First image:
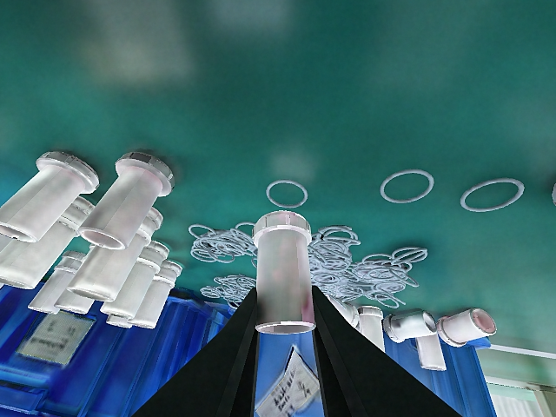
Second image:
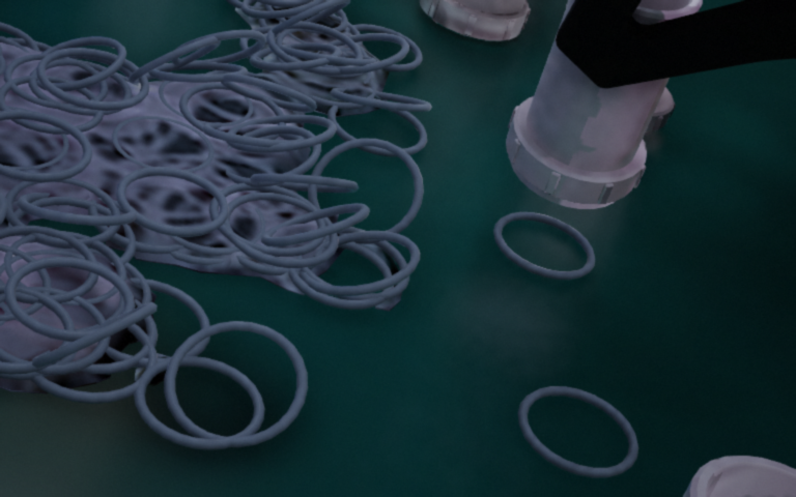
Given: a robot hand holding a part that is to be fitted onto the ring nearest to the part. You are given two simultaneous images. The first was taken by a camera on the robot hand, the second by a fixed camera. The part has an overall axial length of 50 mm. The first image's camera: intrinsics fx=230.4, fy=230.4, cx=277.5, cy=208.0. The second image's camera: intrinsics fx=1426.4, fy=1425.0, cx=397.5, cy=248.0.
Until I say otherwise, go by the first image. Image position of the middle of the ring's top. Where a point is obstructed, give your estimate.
(286, 195)
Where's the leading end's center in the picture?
(281, 224)
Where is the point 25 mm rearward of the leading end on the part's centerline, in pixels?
(283, 269)
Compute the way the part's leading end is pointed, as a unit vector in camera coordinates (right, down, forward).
[-0.02, -0.80, 0.60]
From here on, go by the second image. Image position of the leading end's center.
(566, 169)
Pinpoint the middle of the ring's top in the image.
(545, 242)
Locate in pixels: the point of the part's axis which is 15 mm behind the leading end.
(587, 117)
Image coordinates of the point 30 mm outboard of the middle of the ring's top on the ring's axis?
(590, 131)
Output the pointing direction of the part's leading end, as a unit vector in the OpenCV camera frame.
[-0.22, 0.70, 0.67]
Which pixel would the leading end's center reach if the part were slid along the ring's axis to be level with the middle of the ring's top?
(538, 238)
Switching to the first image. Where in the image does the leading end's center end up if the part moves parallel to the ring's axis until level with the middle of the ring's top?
(285, 197)
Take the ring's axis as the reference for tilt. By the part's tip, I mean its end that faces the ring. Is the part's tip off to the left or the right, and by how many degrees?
The left, 9°
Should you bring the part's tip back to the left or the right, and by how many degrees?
The right, 9°
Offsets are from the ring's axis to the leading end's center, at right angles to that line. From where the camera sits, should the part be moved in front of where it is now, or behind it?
in front
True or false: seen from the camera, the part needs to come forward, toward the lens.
True
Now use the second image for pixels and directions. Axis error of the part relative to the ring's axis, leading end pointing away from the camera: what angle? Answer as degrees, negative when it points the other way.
+9
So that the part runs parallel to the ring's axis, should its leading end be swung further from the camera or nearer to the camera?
nearer
